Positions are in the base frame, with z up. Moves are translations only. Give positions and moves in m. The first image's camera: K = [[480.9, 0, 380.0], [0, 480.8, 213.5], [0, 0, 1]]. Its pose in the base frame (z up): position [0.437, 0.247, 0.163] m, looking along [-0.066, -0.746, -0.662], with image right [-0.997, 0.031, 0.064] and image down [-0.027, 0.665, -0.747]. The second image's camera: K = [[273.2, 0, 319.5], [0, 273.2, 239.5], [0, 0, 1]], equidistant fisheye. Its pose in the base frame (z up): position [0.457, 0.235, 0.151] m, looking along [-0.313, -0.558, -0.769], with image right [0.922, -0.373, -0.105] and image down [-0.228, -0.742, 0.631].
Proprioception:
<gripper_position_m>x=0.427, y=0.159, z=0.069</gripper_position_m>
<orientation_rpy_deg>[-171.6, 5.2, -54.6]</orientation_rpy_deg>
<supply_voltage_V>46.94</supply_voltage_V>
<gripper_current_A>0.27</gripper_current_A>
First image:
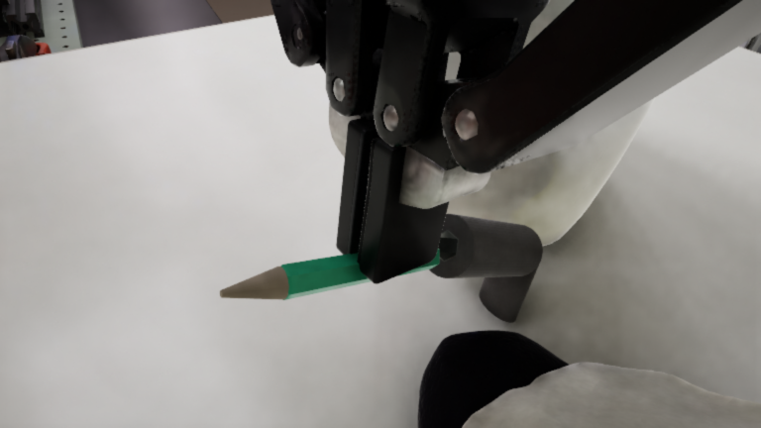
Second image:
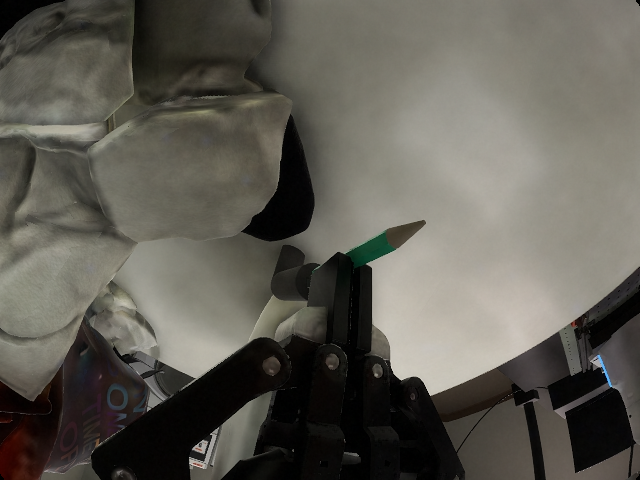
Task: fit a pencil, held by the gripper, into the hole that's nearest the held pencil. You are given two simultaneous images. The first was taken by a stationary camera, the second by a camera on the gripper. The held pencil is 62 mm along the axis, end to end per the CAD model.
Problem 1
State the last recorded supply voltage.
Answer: 46.94 V
